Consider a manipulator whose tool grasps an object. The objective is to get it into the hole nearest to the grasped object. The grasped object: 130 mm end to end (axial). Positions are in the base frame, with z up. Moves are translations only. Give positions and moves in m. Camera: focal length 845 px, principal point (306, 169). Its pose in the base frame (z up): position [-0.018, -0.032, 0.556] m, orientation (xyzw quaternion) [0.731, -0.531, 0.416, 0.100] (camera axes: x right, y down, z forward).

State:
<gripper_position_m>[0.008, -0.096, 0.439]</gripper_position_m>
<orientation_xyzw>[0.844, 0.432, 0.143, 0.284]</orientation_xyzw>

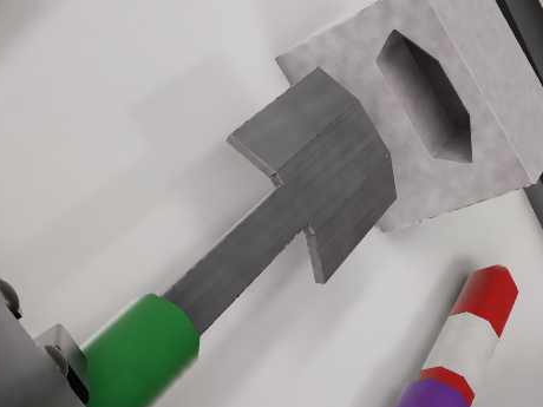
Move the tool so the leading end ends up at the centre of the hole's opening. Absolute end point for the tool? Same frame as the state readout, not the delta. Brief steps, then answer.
Now at [0.008, -0.096, 0.439]
Move by [0.016, -0.016, 0.010]
x: 0.008 + 0.016 = 0.024
y: -0.096 - 0.016 = -0.112
z: 0.439 + 0.010 = 0.449
Final answer: [0.024, -0.112, 0.449]
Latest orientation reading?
[0.844, 0.432, 0.143, 0.284]
